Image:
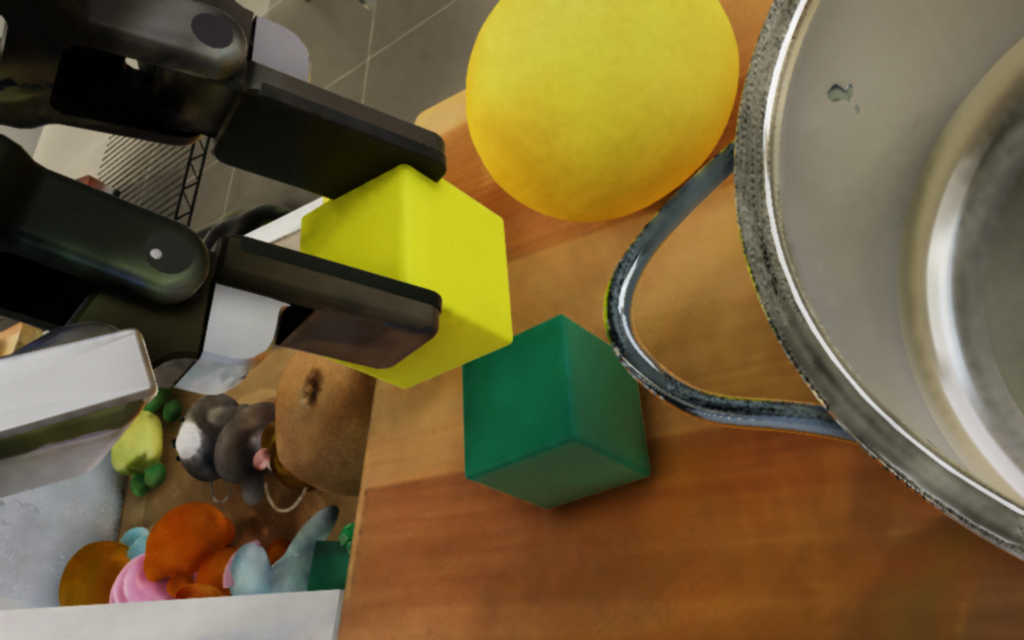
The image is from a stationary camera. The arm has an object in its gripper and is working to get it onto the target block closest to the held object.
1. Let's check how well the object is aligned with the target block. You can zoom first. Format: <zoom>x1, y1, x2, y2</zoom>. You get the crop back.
<zoom>230, 50, 760, 580</zoom>
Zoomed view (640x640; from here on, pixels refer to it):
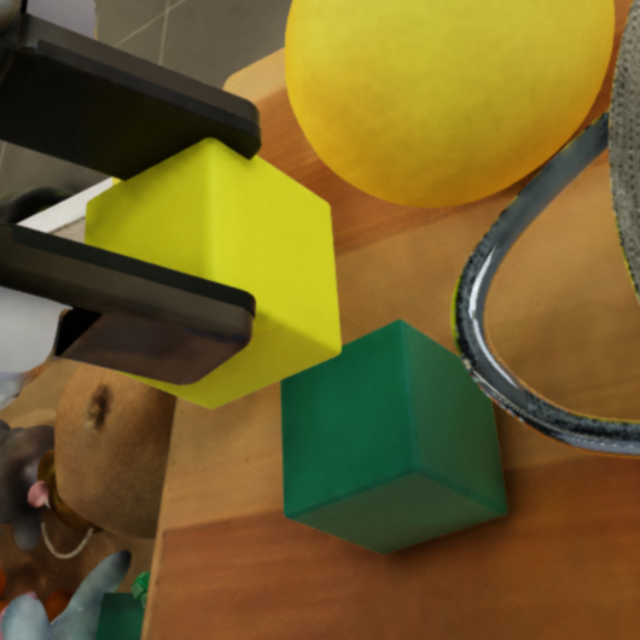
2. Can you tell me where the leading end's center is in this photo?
(271, 307)
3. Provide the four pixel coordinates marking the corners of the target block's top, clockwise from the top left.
(276, 372), (401, 314), (416, 468), (280, 519)
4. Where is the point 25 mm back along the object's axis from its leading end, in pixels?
(163, 250)
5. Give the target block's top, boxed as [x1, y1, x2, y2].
[276, 314, 416, 519]
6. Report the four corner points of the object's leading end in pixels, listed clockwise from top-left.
(209, 267), (332, 202), (345, 355), (211, 412)
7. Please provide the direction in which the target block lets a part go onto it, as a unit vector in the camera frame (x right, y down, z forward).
[0.63, 0.38, 0.67]
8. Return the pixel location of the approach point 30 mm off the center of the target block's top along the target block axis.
(219, 354)
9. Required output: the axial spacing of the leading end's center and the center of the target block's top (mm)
18.2 mm
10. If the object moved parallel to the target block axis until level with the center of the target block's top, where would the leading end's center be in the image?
(339, 347)
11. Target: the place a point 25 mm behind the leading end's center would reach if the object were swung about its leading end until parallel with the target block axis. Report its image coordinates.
(162, 244)
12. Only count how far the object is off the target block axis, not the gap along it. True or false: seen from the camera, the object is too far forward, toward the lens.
False
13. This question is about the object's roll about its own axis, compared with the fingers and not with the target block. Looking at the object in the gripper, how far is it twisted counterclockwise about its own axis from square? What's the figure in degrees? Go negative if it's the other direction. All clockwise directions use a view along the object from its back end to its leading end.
5
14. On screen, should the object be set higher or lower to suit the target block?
lower
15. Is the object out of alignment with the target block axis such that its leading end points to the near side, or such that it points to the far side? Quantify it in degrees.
Far side, 3°
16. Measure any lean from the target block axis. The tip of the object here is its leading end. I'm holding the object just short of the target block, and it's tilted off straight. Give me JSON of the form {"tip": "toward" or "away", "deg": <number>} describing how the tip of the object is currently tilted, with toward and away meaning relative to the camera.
{"tip": "away", "deg": 3}
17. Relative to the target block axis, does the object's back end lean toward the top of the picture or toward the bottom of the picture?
Down
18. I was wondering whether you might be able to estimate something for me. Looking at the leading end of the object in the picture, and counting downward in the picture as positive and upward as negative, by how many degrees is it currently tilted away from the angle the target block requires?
-2°
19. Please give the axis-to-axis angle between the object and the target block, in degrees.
3°
